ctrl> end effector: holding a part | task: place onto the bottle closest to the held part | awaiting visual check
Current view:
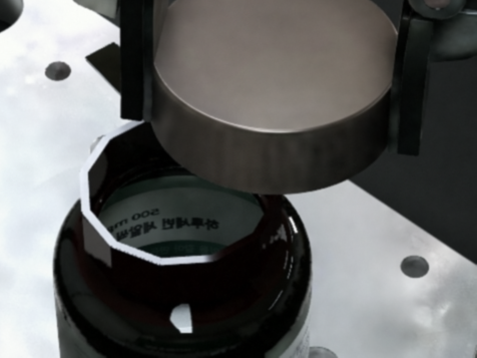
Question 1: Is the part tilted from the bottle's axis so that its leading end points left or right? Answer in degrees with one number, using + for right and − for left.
-1
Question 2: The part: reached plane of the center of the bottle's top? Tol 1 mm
no
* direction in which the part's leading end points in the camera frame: [0.00, 0.75, 0.67]
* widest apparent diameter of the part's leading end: 246 px
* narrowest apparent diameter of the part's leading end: 163 px
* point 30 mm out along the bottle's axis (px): (177,98)
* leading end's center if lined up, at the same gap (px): (177,78)
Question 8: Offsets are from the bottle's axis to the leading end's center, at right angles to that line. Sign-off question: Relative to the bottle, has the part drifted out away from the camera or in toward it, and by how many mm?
In toward the camera, 10 mm
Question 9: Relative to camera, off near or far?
Near
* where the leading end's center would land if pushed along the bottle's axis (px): (270,216)
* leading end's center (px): (272,109)
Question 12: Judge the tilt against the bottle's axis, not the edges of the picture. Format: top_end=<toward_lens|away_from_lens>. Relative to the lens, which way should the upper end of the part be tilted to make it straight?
top_end=toward_lens
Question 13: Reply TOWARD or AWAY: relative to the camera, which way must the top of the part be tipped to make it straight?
TOWARD
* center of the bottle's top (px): (180,185)
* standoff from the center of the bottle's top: 37 mm
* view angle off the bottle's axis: 40 degrees
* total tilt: 6 degrees
